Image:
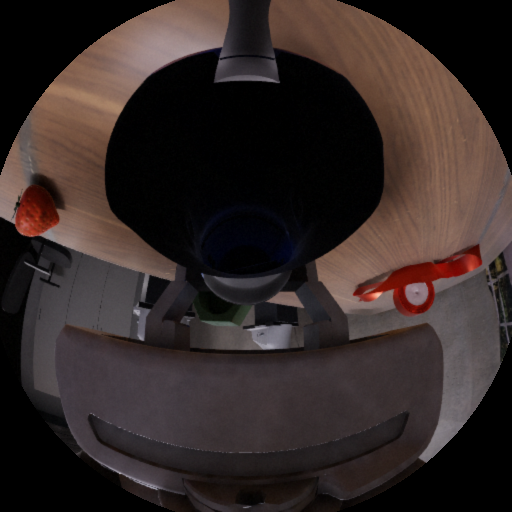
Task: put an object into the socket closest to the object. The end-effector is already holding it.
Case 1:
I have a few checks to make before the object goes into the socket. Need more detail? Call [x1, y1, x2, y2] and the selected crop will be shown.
[70, 90, 350, 370]
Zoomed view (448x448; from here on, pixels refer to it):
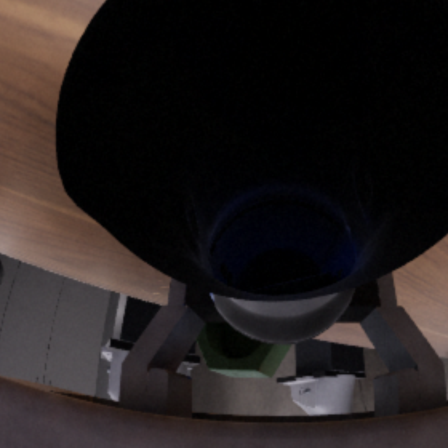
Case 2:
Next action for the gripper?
Swing the object's back end 10 degrees left and 13 degrees up in the image, pivoting on its leading end. Shift the object 37.7 mm left and 3.7 mm up in the image. Then push it straight in.
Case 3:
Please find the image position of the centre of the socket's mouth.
(235, 327)
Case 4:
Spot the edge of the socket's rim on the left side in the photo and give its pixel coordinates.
(205, 327)
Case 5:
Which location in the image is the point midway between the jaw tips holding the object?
(282, 256)
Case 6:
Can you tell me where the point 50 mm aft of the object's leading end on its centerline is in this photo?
(282, 272)
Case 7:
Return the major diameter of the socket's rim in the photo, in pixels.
64 px
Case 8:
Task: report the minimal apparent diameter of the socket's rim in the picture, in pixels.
58 px
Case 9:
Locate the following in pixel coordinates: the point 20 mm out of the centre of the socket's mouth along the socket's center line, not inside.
(223, 317)
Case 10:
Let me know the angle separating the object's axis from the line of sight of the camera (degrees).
7 degrees
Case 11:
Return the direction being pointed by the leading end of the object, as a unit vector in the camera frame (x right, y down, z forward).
[-0.05, 0.24, 0.97]
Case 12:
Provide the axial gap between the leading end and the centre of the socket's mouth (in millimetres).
52.5 mm
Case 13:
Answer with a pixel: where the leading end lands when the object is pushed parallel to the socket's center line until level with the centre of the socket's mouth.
(298, 332)
